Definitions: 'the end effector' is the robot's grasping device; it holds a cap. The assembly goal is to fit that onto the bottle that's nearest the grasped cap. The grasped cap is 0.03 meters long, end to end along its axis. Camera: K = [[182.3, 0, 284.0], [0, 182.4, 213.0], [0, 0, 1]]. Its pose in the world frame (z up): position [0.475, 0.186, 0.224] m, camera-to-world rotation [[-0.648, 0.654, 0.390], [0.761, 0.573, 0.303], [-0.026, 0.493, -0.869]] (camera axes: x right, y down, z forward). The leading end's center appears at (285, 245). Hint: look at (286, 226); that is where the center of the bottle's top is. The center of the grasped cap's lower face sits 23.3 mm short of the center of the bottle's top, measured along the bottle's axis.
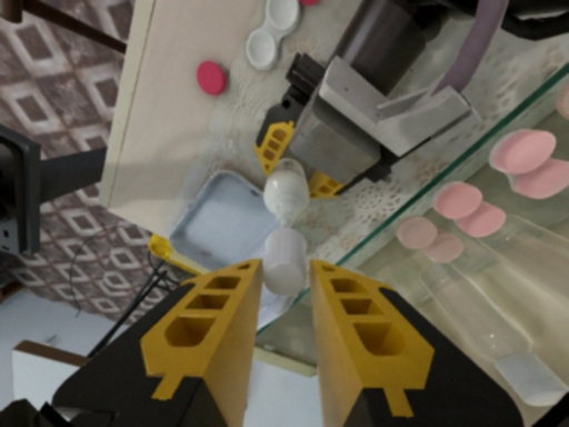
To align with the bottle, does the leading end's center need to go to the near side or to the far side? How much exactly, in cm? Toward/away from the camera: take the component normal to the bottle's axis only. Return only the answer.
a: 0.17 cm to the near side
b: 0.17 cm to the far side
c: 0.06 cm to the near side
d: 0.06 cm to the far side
b
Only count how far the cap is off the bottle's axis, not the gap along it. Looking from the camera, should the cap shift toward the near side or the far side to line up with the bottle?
Far side
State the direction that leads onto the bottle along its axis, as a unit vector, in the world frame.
[0.00, 0.00, -1.00]
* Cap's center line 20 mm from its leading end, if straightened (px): (285, 270)
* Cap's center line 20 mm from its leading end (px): (285, 266)
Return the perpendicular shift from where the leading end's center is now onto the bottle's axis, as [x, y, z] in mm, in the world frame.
[1.4, 0.9, 0.0]
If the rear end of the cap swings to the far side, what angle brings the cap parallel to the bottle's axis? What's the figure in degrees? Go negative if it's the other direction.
+7
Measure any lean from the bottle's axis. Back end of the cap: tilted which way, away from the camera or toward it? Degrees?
Toward the camera, 7°
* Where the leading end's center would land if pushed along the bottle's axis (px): (286, 224)
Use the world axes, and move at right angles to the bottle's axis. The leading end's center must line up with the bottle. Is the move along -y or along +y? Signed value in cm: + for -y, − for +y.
-0.09
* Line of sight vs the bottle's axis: 34°
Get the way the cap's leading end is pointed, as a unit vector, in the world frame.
[0.09, 0.08, -0.99]
